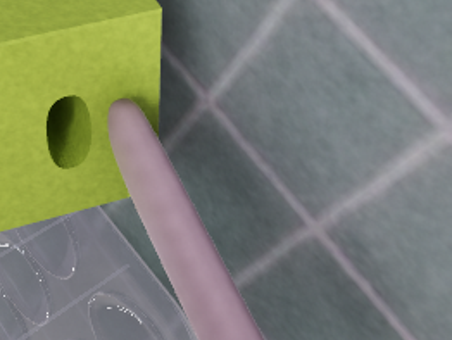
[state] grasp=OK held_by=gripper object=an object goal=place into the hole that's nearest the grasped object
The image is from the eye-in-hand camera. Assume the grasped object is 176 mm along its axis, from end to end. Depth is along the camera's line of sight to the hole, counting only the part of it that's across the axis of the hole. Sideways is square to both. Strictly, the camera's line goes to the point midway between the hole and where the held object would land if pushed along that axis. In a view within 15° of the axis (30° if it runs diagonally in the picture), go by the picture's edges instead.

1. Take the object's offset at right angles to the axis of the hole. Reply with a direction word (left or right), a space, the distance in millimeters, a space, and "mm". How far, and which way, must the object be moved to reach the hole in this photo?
left 10.1 mm
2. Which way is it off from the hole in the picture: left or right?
Right
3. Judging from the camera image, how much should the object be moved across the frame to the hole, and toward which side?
10.1 mm toward the left
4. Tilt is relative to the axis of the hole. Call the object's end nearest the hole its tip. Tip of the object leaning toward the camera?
Yes
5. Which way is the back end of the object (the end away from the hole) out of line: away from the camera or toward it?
Away from the camera
